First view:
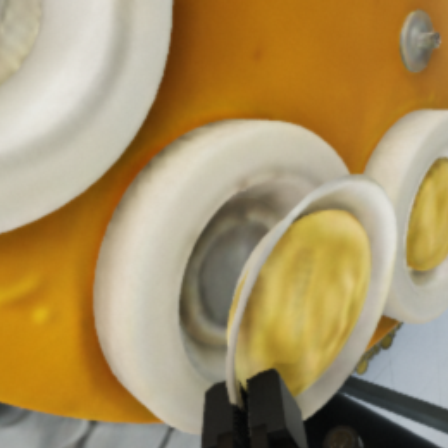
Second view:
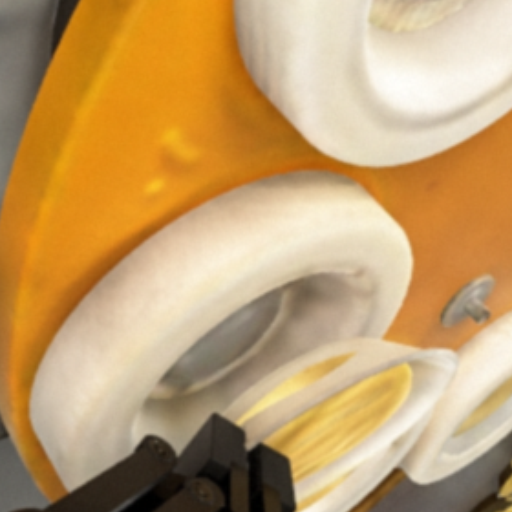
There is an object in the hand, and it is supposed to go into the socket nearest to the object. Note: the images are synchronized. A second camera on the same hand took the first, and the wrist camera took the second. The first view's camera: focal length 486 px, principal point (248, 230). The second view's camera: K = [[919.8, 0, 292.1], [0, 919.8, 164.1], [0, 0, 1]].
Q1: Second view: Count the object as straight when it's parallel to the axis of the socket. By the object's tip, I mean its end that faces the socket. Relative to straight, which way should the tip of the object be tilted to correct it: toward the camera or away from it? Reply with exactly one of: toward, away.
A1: away
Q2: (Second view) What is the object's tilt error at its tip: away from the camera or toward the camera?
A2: The tip is off by 2.9° toward the camera.
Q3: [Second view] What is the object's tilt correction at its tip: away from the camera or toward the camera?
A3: The tip needs 2.9° away from the camera.
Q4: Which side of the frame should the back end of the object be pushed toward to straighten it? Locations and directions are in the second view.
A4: Right
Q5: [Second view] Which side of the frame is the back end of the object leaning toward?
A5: Left
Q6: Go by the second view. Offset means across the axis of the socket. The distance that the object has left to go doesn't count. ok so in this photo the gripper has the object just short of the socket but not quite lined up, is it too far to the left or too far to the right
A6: too far to the right
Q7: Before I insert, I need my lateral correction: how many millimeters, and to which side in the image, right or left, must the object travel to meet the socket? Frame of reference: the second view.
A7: 4.4 mm, left
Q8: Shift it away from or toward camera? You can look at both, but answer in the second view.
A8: Away
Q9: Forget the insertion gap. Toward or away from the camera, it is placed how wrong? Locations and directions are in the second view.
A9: Too much toward the camera
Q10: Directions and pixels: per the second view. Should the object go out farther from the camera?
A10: Yes
